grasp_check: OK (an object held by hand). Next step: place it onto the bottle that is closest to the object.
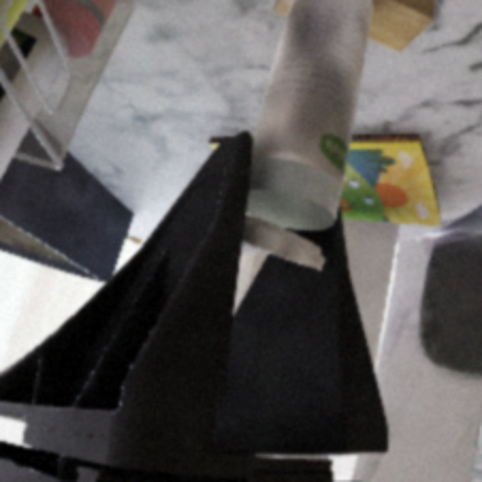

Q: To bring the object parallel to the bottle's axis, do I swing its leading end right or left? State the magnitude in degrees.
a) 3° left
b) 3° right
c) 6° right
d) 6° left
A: d
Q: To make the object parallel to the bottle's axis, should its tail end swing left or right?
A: right
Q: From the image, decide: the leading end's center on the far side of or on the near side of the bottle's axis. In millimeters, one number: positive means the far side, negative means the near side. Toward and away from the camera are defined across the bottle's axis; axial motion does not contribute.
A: +1.7
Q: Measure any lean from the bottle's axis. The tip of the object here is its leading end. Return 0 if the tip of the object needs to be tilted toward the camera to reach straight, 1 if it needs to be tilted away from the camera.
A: 1
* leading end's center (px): (268, 227)
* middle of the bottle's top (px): (284, 212)
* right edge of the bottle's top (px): (334, 223)
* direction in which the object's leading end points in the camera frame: [0.35, -0.89, 0.29]
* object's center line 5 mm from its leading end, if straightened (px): (263, 244)
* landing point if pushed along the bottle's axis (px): (272, 211)
